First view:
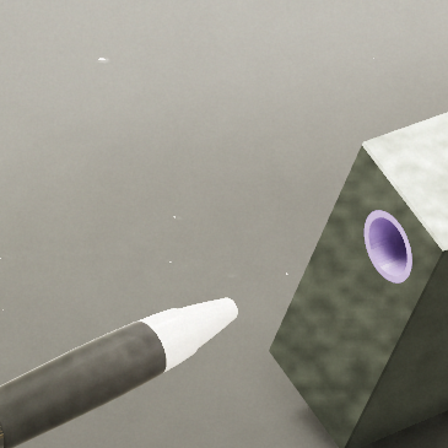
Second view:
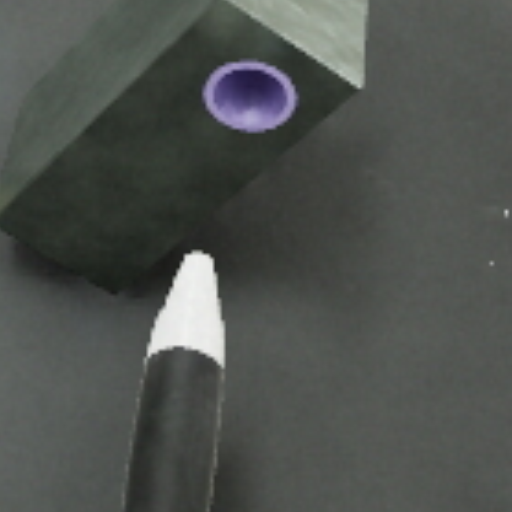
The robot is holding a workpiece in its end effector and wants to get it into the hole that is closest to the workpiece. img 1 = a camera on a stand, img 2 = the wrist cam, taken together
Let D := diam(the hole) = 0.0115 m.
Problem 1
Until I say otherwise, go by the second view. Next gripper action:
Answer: Swing the workpiece's back end 5° closer to the camera, pivoting on its leading end. Move the workpiece 4 mm right and 3 mm closer to the camera. Then guide it straight in.
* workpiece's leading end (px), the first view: [231, 307]
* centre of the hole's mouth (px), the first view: [387, 246]
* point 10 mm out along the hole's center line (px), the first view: [345, 262]
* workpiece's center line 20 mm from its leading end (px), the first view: [143, 350]
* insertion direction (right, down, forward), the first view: [0.74, -0.29, 0.61]
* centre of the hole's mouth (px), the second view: [250, 96]
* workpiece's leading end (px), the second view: [198, 260]
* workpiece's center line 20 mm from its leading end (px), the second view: [182, 377]
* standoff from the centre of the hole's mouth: 33 mm
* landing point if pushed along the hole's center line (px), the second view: [221, 106]
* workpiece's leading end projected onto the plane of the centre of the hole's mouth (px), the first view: [374, 253]
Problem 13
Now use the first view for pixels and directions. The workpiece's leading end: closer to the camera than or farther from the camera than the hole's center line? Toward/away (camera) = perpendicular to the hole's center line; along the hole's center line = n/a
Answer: farther
